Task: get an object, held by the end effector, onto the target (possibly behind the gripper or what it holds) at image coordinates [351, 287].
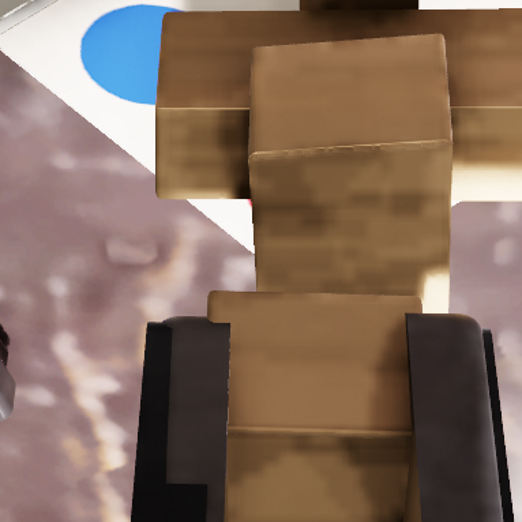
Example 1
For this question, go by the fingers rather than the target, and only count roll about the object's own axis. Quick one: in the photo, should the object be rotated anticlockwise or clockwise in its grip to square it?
It should be rotated clockwise in its grip.

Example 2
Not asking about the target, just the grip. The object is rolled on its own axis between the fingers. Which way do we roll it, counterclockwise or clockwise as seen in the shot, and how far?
Clockwise, 3°

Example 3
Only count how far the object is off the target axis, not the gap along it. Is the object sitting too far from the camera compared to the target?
No

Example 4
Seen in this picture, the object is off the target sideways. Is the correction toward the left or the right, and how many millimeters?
Toward the right, 3.1 mm
